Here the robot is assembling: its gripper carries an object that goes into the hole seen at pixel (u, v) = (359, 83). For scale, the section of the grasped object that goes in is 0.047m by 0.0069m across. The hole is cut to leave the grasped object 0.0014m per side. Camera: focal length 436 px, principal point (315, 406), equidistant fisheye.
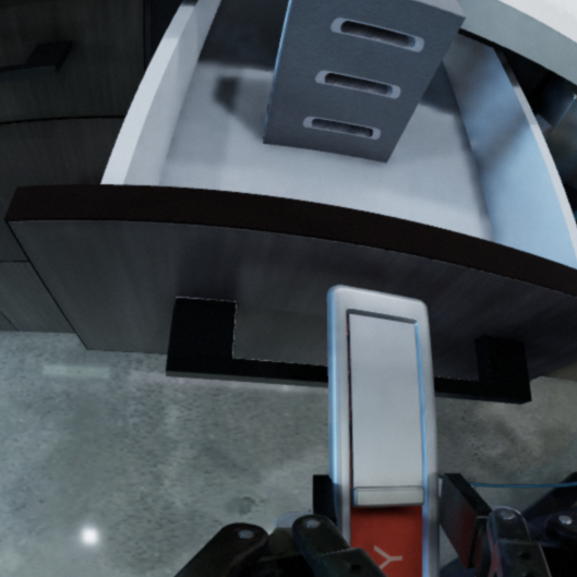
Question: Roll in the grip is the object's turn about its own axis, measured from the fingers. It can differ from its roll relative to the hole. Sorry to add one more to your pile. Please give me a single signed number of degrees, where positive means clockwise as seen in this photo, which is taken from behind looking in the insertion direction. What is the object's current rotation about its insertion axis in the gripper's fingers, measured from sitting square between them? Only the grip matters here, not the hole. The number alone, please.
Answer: 17
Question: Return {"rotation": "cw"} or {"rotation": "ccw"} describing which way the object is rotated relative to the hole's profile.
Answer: {"rotation": "cw"}
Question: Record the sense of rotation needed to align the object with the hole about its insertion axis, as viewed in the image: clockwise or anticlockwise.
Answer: anticlockwise
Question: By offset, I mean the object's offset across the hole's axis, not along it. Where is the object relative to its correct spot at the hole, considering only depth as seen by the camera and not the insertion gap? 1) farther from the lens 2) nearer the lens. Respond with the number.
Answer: 2
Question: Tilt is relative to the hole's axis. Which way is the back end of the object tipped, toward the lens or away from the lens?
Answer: Away from the lens
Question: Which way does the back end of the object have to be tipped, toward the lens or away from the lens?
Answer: Toward the lens
